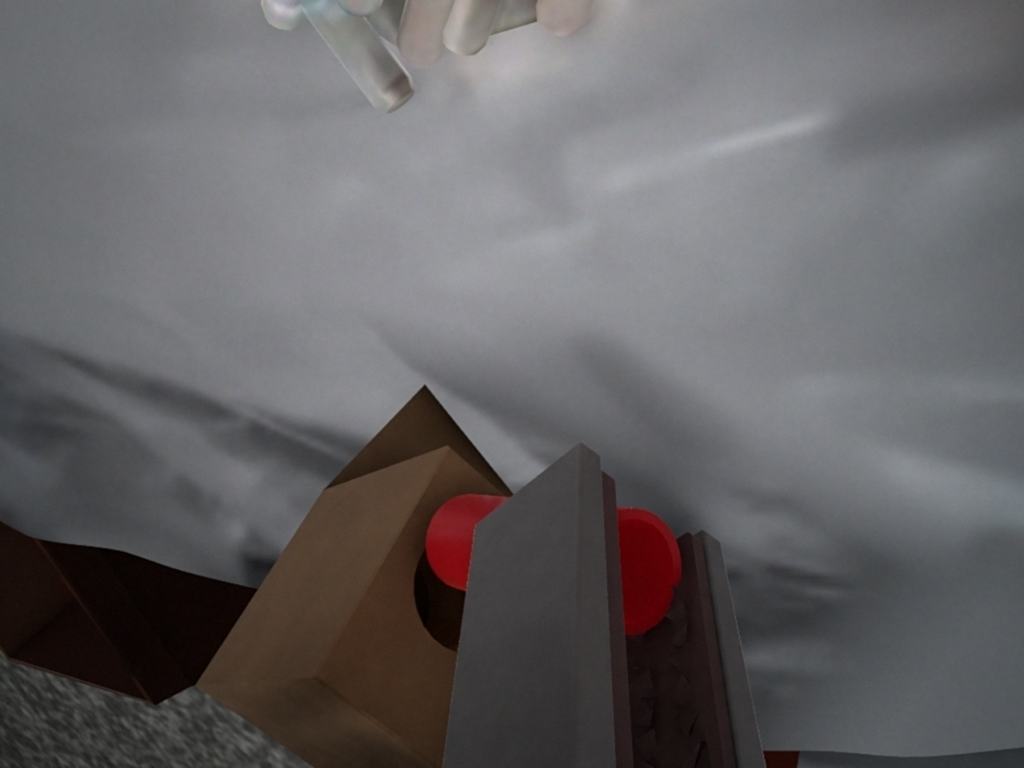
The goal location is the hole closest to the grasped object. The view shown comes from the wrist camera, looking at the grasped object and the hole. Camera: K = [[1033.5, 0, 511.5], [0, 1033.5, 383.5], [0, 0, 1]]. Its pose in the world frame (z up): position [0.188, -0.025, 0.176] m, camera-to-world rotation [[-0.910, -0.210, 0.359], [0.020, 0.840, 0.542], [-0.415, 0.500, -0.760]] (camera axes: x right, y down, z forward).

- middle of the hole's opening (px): (466, 589)
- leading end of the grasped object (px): (465, 541)
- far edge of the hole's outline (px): (513, 579)
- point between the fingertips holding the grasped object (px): (598, 539)
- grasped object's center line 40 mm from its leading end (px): (612, 567)
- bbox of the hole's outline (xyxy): [413, 528, 514, 653]
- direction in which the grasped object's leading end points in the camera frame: [-0.50, 0.05, 0.86]
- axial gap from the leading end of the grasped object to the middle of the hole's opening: 4.6 mm
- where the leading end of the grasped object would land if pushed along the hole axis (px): (449, 544)
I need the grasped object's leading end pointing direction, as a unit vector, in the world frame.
[0.75, 0.50, -0.43]
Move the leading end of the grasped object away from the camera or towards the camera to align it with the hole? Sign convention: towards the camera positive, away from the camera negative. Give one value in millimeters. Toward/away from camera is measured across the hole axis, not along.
-1.6
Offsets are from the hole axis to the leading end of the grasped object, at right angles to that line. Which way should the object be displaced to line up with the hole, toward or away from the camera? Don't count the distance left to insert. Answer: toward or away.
away
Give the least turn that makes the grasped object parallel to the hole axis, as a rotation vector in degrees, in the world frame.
[9, -10, 4]
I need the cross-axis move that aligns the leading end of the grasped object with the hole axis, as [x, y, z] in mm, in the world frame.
[-4.1, 6.1, 2.7]
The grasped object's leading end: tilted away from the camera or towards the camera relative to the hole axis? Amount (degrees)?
away, 9.1°
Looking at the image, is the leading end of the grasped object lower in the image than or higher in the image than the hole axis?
higher
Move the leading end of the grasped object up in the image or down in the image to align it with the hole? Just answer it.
down
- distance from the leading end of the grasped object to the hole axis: 7.8 mm
